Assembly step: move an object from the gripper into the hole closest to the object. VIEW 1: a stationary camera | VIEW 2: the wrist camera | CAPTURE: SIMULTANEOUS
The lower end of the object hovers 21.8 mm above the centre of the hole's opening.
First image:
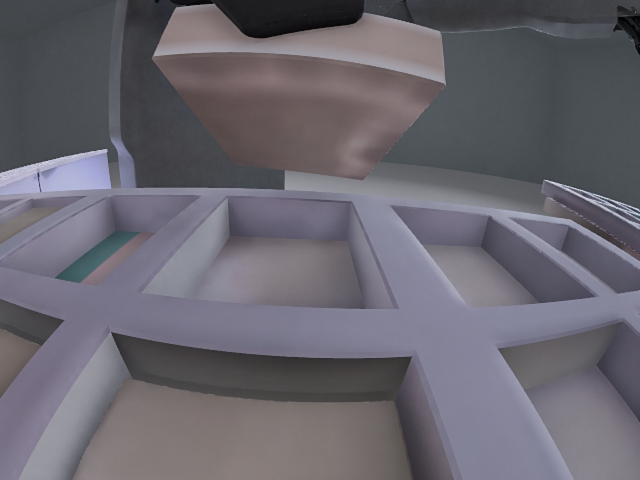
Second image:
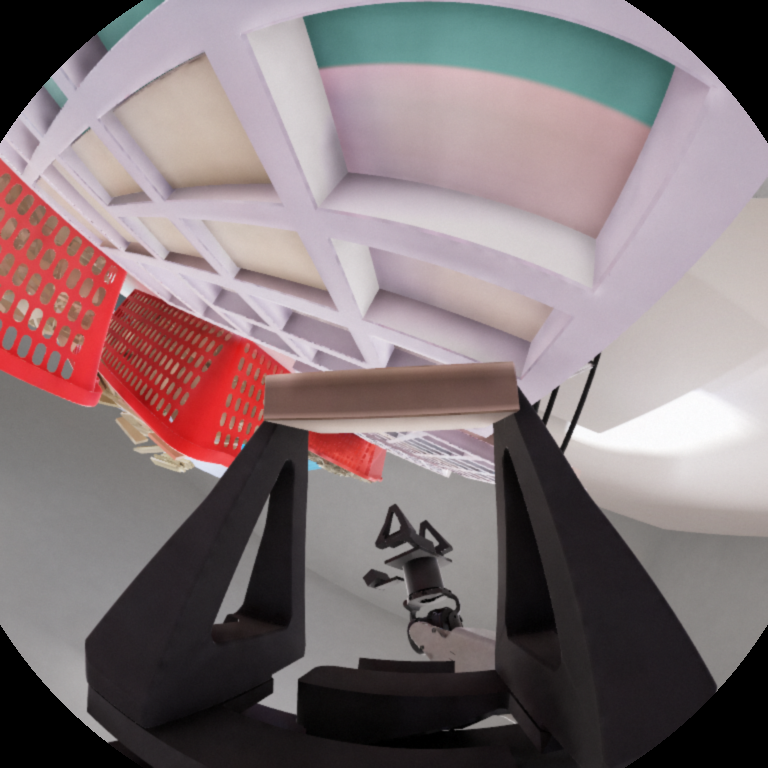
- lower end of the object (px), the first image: (296, 138)
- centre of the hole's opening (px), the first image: (279, 231)
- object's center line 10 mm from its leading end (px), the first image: (303, 95)
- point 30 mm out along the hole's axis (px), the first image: (282, 98)
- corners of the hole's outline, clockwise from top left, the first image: (227, 197), (351, 202), (397, 308), (138, 292)
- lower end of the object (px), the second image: (393, 387)
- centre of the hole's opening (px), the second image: (441, 315)
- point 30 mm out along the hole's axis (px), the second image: (395, 420)
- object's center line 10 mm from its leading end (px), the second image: (394, 426)
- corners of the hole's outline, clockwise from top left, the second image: (328, 237), (573, 315), (520, 379), (361, 319)
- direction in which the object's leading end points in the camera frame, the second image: [-0.02, -0.97, 0.22]
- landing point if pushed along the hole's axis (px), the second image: (426, 316)
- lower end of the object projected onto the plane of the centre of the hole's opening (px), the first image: (293, 240)
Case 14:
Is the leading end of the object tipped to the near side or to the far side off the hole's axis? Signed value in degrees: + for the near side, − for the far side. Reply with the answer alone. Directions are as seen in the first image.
+25
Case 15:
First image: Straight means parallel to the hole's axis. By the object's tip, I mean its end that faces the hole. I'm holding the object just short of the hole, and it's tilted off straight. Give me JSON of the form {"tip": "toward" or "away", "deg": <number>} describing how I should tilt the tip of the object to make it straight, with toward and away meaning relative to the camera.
{"tip": "away", "deg": 25}
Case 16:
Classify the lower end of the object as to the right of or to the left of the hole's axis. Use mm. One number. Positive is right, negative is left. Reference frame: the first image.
+3.2
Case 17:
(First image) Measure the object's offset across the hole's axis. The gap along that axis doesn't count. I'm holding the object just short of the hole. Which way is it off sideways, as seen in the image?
Right.
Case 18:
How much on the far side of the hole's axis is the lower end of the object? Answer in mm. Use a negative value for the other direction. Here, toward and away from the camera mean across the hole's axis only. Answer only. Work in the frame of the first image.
-4.7
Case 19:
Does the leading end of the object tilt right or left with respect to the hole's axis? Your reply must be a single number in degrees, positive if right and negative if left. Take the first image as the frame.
-6
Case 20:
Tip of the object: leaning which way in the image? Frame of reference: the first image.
Left
